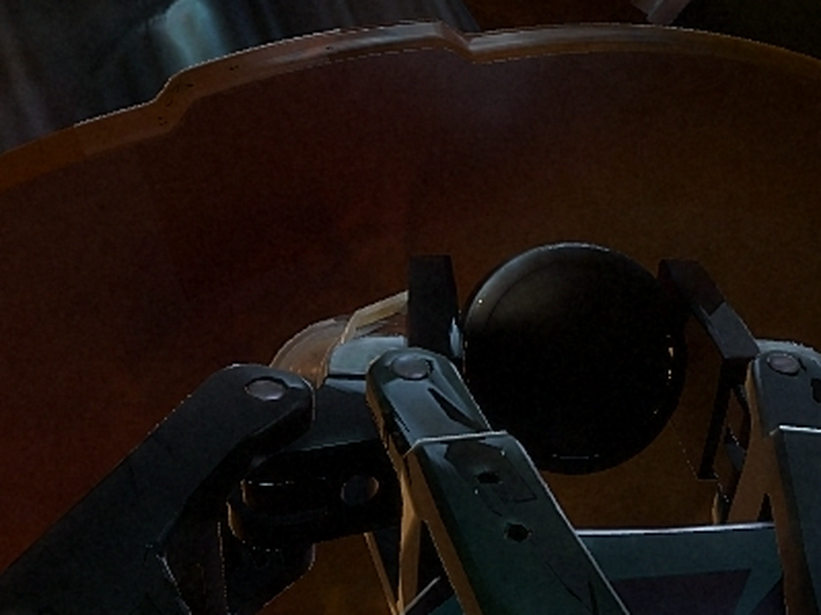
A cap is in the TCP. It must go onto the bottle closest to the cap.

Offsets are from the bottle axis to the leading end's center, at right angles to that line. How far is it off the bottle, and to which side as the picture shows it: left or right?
19.4 mm to the right

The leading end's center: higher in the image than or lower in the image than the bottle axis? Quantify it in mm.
1.5 mm lower

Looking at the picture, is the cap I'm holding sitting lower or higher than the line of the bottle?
lower

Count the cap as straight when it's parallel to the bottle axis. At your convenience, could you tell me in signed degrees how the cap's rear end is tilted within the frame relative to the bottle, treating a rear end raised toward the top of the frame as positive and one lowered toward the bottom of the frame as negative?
-15°

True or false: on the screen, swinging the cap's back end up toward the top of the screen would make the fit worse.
False

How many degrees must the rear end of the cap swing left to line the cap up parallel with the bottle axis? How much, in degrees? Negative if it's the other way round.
-7

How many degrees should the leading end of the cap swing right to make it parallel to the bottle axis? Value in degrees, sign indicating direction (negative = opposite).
-7

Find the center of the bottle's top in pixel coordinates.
(411, 365)

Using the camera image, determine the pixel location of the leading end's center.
(555, 350)

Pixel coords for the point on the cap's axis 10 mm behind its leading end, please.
(568, 355)

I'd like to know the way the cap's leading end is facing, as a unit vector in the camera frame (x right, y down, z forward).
[-0.02, 0.04, 1.00]

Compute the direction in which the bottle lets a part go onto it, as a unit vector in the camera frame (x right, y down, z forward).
[-0.15, 0.29, 0.95]

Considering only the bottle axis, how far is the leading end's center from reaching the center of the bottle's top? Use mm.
Hard to tell from nearly end-on: roughly 19 to 39 mm. A side view would help.

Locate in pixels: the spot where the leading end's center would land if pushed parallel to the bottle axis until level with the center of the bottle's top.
(509, 375)

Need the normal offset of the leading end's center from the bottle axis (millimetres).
19.5
